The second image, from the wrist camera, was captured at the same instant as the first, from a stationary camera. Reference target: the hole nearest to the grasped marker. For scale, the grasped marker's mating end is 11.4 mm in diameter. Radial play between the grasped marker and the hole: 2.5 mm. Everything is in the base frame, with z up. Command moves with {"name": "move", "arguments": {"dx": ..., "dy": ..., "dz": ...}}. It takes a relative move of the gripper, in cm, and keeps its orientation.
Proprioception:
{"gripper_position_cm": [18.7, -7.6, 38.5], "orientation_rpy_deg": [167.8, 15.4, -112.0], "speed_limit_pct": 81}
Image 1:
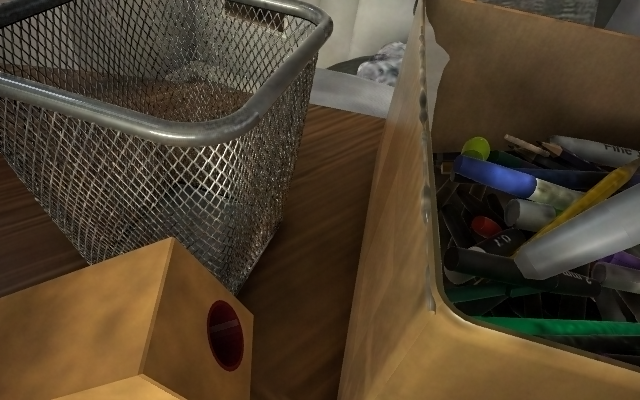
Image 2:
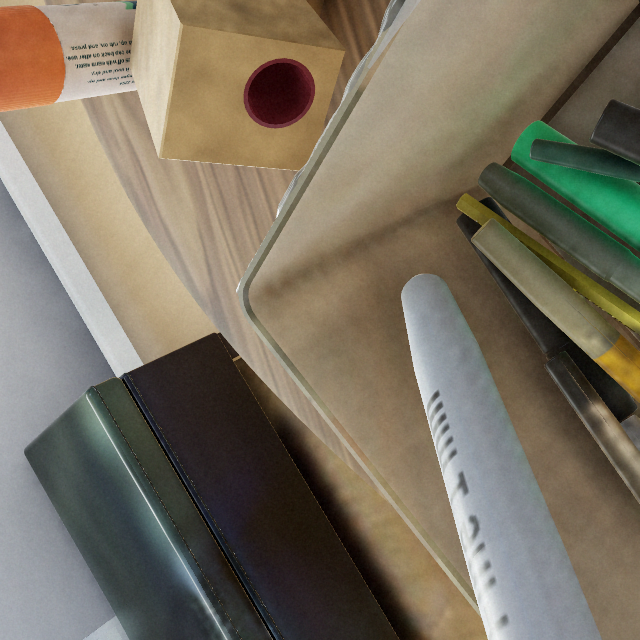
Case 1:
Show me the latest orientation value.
[167.8, 15.4, -112.0]
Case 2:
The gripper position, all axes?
[18.7, -7.6, 38.5]
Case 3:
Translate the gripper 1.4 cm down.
{"name": "move", "arguments": {"dx": 0.0, "dy": 0.0, "dz": -1.4}}
